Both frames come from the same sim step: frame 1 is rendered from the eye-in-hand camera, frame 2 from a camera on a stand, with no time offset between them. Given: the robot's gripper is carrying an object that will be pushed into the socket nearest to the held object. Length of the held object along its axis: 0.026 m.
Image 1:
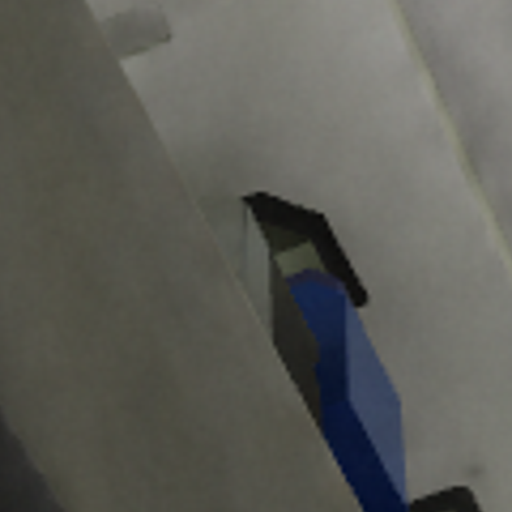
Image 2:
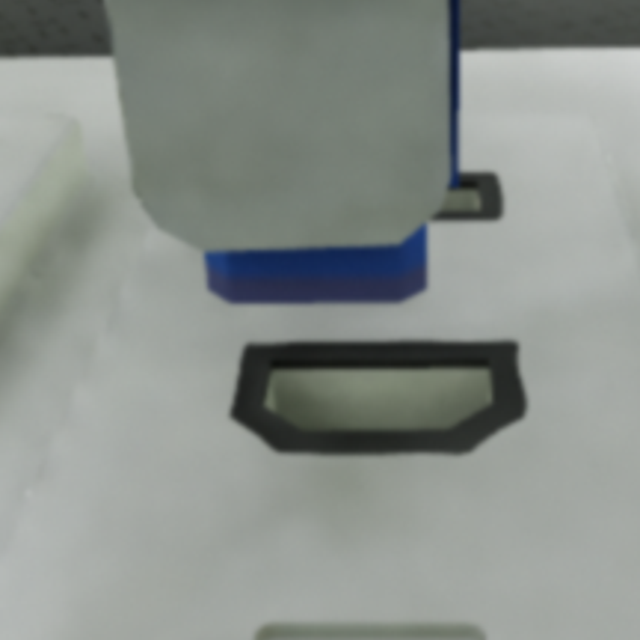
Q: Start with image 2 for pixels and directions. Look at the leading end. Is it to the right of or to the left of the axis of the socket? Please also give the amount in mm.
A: Left, 4 mm

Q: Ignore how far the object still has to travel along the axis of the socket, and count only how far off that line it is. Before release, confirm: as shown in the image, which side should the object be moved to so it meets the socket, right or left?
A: Right

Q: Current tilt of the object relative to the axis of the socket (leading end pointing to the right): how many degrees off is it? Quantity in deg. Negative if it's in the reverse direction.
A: -1

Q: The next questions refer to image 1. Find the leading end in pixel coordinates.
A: (263, 326)

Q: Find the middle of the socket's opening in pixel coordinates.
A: (226, 283)

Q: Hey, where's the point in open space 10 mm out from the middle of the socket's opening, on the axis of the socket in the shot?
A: (222, 338)

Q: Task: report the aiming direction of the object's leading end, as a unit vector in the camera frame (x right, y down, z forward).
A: [0.01, -0.46, 0.89]

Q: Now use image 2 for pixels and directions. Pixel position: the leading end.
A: (319, 277)

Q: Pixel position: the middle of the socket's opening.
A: (377, 393)

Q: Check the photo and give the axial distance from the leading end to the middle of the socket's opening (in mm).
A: 11 mm

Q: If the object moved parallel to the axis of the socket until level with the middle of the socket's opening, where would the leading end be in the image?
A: (326, 393)

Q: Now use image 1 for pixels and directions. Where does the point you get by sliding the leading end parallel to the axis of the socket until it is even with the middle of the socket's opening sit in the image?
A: (265, 267)
